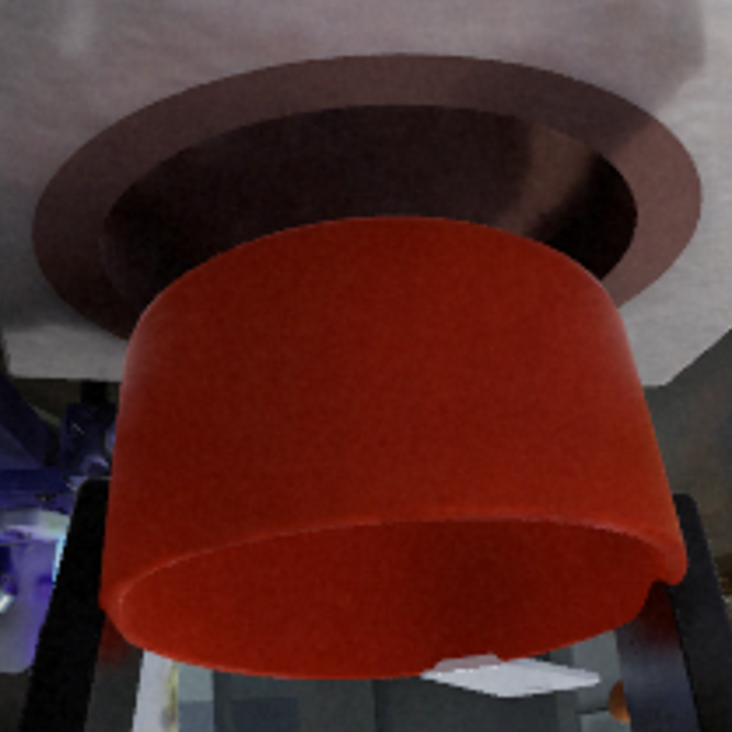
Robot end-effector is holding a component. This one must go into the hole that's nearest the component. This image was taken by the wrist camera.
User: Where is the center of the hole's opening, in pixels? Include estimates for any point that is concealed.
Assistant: (370, 258)
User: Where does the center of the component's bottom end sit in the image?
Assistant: (374, 346)
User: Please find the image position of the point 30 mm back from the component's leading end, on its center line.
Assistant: (393, 587)
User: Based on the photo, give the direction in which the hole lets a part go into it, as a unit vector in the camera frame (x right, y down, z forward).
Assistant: [-0.09, -0.87, 0.49]
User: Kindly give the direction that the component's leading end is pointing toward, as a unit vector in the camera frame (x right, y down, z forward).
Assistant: [-0.10, -0.79, 0.60]
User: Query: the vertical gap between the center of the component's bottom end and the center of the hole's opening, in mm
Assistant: 7.8 mm
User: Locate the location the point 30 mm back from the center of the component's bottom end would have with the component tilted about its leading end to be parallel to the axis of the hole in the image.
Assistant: (394, 595)
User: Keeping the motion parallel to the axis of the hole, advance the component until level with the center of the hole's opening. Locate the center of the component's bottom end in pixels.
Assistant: (369, 287)
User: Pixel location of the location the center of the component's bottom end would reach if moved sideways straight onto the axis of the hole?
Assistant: (374, 320)
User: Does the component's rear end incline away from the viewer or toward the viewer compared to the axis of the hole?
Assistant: toward
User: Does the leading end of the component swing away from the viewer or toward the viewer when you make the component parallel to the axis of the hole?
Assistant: toward
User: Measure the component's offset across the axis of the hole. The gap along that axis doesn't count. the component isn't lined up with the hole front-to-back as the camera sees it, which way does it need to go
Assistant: forward, toward the camera
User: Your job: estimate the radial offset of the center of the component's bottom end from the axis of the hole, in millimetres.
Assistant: 7.8 mm
